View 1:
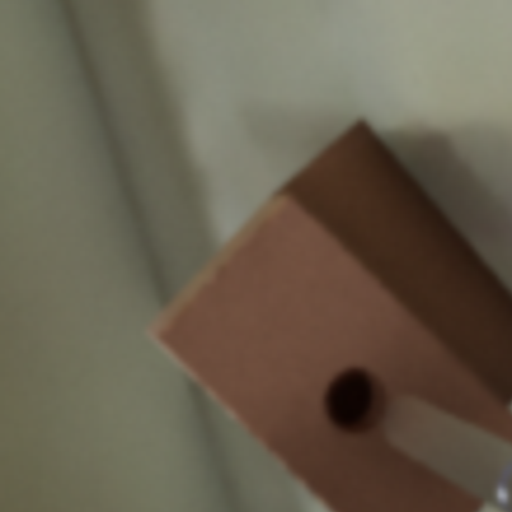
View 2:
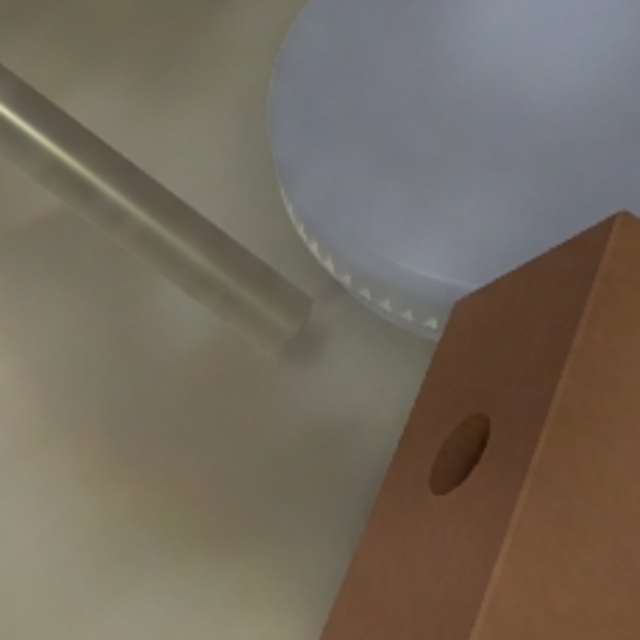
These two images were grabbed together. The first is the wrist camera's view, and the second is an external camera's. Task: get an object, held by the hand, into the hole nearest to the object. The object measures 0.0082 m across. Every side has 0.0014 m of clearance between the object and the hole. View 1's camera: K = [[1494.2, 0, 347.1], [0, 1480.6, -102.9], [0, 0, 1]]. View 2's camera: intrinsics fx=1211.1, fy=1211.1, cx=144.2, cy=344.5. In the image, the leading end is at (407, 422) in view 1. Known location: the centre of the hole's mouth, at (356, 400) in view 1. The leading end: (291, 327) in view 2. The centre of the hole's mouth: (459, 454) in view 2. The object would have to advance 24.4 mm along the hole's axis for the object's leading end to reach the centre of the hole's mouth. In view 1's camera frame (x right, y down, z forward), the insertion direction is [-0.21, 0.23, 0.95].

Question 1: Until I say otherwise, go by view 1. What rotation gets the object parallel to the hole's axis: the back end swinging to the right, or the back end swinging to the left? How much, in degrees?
4 degrees left
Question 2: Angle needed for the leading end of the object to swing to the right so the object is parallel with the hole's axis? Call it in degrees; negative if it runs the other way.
4
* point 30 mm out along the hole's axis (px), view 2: (243, 321)
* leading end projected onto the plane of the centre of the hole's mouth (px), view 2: (462, 433)
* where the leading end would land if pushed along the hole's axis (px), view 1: (373, 408)
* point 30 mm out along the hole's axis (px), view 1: (396, 418)
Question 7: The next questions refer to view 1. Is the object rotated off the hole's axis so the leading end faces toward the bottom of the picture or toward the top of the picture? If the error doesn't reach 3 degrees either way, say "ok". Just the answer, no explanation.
up
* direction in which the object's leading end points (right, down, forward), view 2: [0.80, 0.59, 0.10]
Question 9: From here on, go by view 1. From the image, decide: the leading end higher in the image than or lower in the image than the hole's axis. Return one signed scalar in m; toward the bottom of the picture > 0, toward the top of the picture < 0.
0.0013
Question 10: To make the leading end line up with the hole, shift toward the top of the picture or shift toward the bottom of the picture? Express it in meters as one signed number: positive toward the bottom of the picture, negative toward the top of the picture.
-0.0013
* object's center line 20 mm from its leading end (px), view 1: (449, 446)
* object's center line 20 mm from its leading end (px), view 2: (152, 223)
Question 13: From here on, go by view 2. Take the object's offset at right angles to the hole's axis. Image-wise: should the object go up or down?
Down
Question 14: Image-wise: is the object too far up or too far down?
Too far up
